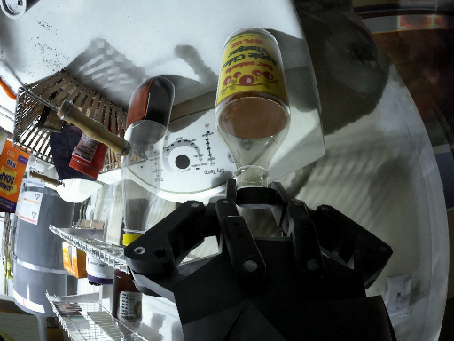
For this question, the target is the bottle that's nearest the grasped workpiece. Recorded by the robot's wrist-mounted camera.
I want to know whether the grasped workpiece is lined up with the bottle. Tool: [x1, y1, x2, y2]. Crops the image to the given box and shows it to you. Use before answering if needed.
[200, 140, 300, 240]
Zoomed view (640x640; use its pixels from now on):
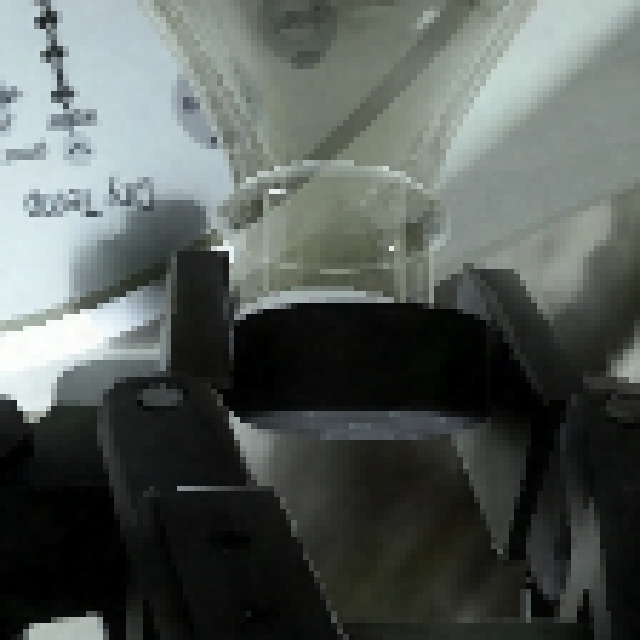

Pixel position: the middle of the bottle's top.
(330, 320)

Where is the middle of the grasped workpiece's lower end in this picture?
(362, 327)

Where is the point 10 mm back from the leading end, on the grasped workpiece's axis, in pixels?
(361, 411)

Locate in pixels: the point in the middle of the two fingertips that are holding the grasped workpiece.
(340, 322)

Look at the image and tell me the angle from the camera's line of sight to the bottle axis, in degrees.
74

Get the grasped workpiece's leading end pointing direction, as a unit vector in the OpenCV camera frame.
[0.05, -0.95, 0.29]

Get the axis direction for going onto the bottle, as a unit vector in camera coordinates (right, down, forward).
[0.06, -0.93, 0.36]

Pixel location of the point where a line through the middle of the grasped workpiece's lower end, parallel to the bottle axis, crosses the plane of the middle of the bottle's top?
(363, 314)

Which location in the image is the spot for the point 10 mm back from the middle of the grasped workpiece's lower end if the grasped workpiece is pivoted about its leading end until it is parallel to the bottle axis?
(361, 410)

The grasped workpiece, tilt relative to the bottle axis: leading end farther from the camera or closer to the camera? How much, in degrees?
4° closer

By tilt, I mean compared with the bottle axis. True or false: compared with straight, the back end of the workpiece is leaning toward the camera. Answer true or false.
false

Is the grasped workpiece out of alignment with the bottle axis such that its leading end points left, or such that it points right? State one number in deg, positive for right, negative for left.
0

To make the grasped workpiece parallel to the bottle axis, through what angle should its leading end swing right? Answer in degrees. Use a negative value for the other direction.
0

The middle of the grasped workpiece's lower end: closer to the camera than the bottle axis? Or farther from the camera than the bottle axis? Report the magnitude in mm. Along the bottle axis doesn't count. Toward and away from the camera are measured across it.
Unclear from this view: somewhere between 7 mm closer and 4 mm farther. A closer look or another angle would help.

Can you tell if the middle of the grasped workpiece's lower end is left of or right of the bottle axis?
right
